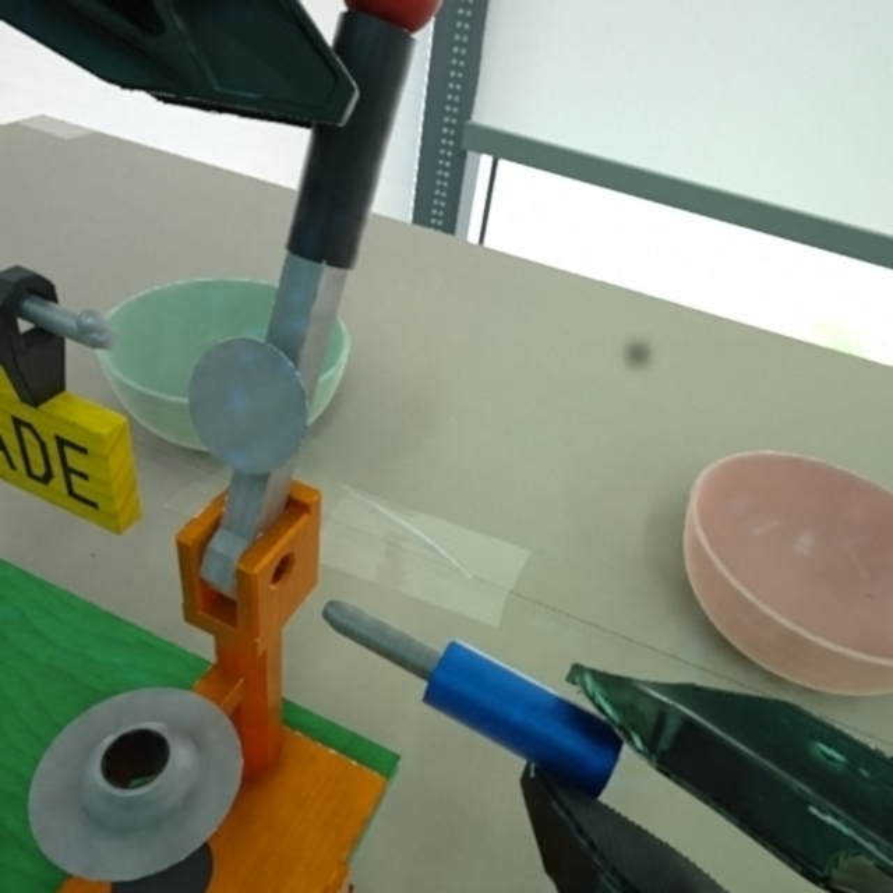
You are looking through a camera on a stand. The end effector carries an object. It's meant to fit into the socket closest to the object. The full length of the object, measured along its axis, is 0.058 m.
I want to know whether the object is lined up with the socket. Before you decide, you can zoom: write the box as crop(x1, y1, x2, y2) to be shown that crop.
crop(180, 470, 490, 780)
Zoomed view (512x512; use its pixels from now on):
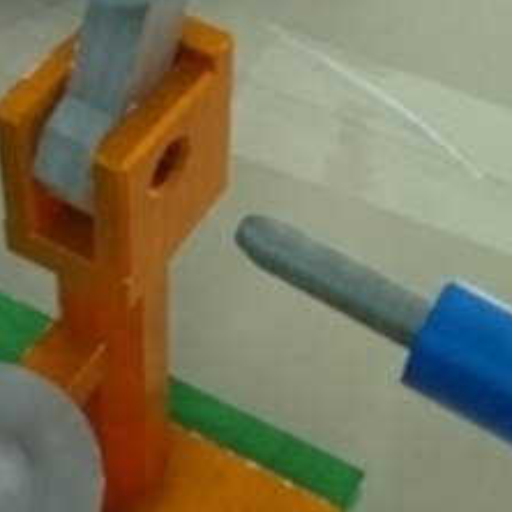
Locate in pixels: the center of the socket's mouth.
(169, 165)
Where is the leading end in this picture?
(241, 227)
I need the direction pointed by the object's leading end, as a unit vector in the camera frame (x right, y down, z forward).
[-0.88, -0.41, 0.24]
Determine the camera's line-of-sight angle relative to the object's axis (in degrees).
74°
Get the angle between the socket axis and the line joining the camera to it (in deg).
69°
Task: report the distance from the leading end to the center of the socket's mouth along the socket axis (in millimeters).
11.6 mm
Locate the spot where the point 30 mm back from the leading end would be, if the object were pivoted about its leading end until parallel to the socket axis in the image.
(478, 338)
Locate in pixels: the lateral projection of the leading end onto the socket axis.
(254, 205)
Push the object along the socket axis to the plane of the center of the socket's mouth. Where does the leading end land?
(155, 187)
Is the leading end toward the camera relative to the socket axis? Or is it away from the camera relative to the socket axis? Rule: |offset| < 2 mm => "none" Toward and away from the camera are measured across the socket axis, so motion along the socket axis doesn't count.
none
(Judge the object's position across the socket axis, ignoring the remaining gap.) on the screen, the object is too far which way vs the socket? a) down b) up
a
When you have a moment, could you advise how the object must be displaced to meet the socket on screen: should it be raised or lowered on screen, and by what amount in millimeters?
Raised, 2.9 mm
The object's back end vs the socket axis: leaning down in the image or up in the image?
Down
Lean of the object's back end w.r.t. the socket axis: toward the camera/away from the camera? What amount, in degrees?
0°
